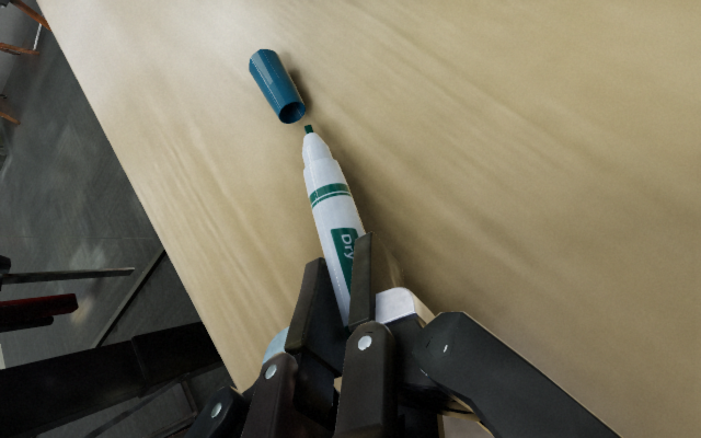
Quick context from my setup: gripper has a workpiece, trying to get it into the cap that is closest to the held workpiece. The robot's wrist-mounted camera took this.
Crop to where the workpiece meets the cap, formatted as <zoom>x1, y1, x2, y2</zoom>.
<zoom>250, 60, 360, 170</zoom>
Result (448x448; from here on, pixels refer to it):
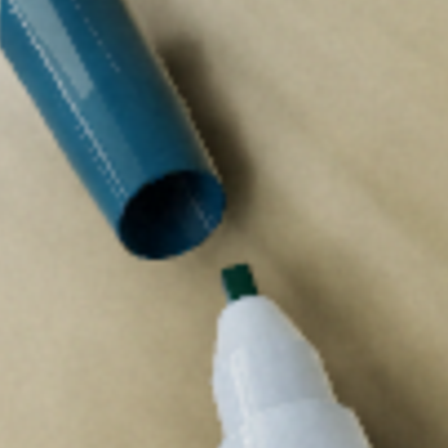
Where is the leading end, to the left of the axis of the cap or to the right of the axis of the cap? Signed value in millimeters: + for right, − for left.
3.0
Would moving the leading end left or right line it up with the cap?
Left
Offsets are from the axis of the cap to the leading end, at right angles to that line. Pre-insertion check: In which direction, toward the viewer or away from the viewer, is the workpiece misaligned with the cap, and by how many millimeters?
Toward the viewer, 1.9 mm
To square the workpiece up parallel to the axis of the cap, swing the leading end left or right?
Left
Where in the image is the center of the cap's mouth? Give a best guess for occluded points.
(172, 215)
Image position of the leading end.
(231, 267)
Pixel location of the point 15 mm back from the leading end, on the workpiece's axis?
(265, 375)
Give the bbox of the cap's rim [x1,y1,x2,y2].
[120, 170, 223, 257]
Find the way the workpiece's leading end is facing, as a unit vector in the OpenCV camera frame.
[-0.30, -0.88, 0.36]
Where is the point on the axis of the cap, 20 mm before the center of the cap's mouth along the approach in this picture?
(244, 342)
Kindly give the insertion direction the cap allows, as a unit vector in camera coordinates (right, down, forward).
[-0.46, -0.82, 0.34]
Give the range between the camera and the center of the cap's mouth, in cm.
16.0 cm
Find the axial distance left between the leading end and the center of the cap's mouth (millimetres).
11.9
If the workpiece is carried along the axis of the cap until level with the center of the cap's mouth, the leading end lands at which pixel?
(189, 192)
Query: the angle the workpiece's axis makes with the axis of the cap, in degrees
10
